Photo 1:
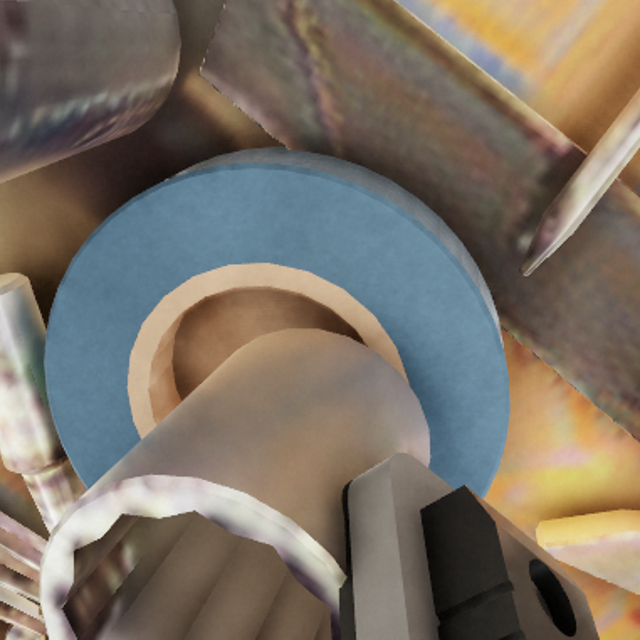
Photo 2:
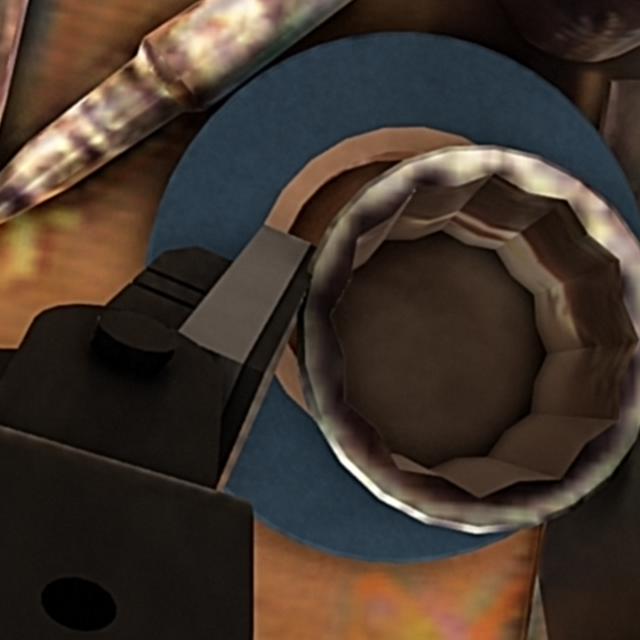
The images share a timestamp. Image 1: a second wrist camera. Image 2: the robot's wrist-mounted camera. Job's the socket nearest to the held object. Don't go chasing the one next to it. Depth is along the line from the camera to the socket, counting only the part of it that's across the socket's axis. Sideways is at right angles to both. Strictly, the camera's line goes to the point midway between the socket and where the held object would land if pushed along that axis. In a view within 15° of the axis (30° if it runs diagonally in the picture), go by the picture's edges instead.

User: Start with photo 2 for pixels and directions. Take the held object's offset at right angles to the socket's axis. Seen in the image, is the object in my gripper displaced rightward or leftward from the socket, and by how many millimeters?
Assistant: Rightward, 1.0 mm

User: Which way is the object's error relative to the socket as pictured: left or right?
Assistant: Right

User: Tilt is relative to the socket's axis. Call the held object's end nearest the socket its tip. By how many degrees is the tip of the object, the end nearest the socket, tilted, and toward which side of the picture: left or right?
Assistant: 3° to the right

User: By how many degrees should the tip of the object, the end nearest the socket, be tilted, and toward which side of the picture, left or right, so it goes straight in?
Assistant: 3° to the left

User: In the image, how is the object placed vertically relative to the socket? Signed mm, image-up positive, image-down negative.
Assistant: -8.1 mm

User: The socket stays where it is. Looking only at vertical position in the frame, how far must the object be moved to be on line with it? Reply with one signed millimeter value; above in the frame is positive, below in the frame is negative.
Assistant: +8.1 mm

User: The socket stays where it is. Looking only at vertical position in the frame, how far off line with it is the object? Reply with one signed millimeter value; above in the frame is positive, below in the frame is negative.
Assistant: -8.1 mm

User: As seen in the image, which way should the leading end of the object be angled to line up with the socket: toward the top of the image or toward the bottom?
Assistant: top

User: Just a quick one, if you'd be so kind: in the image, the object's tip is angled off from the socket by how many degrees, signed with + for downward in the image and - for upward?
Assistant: +6°
